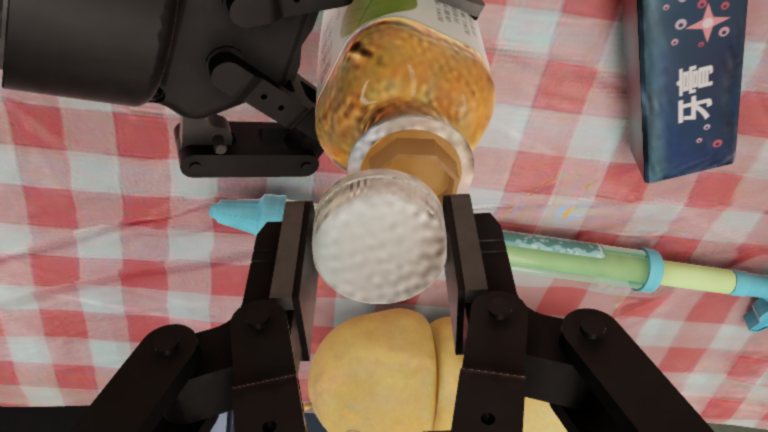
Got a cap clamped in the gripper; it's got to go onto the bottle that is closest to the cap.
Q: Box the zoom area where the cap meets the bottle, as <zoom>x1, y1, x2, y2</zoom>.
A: <zoom>260, 50, 580, 370</zoom>
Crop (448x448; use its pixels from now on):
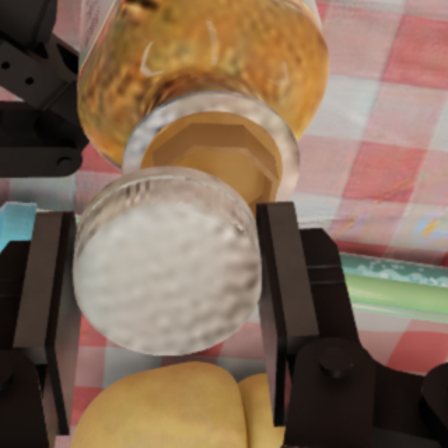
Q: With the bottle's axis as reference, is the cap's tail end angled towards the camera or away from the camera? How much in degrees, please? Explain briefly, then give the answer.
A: If it were straight, the cap would be seen about 40° from end-on
It's seen about 35° from end-on
Its tail end leans 40 - 35 = 5° towards the camera, so its leading end points away from the camera
Answer: 5 deg towards
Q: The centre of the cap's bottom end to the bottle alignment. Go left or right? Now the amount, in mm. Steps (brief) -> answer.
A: Leading end at (167, 244), bottle at (214, 198)
Gap along the axis ≈ 30.6 mm
Pushed straight on, it lands at (163, 155)
Its miss has a component of 47.2 px left
Scale that way ≈ 4.49 px/mm
Offset = 47.2 / 4.49 = 10.5 mm
Answer: 10.5 mm right
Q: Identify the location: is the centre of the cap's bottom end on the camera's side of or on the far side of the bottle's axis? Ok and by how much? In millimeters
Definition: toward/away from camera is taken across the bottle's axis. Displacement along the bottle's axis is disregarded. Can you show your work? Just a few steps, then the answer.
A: Leading end at (167, 244), bottle at (214, 198)
Gap along the axis ≈ 30.6 mm
Pushed straight on, it lands at (163, 155)
Its miss has a component of 46.9 px towards the camera
Scale that way ≈ 3.65 px/mm
Offset = 46.9 / 3.65 = 12.8 mm
Answer: 12.8 mm to the camera's side
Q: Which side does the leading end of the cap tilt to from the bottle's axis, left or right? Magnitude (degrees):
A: 1 deg right
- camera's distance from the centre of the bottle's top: 22.2 cm
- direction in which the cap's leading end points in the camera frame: [-0.01, -0.56, 0.83]
